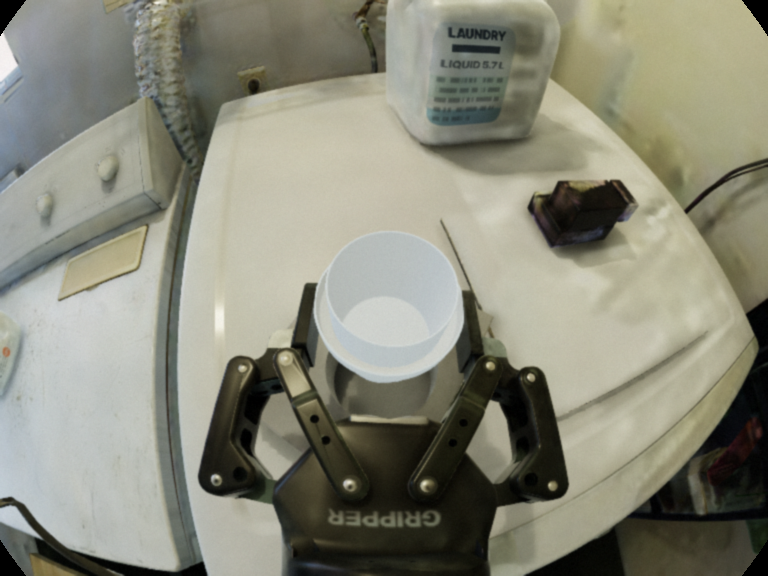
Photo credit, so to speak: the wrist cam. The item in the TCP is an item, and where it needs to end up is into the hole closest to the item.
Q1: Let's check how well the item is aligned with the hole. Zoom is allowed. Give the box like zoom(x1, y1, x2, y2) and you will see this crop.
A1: zoom(240, 230, 510, 500)
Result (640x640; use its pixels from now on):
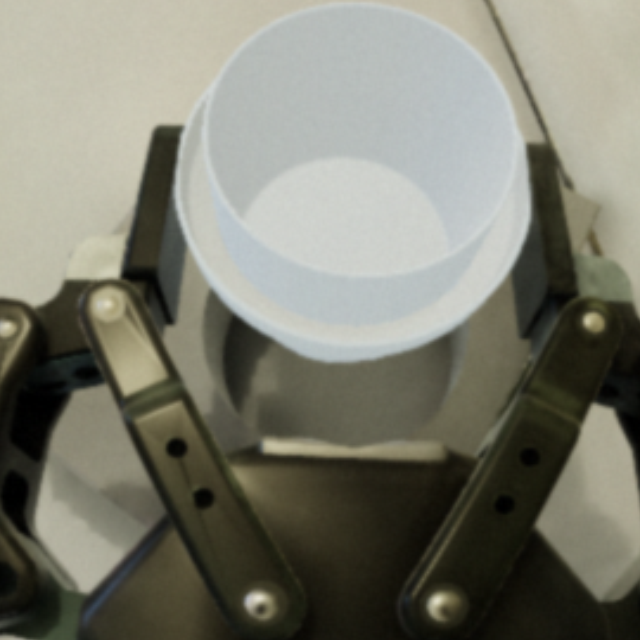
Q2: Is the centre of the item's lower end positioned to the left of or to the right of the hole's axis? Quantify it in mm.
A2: right, 3 mm
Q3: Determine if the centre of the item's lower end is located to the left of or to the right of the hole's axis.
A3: right
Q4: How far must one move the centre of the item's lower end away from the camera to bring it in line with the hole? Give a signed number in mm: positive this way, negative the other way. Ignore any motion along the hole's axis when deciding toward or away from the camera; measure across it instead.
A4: -18
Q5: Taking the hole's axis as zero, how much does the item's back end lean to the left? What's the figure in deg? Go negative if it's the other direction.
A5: -4
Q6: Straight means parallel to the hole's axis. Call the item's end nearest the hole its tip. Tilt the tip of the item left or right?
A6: Right
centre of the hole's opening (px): [335, 324]
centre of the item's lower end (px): [342, 253]
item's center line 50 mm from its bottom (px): [357, 163]
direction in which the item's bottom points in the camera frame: [-0.06, 0.50, 0.87]
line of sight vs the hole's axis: 16°
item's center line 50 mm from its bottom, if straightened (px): [340, 160]
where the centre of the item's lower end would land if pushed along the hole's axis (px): [342, 258]
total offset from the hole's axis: 18 mm
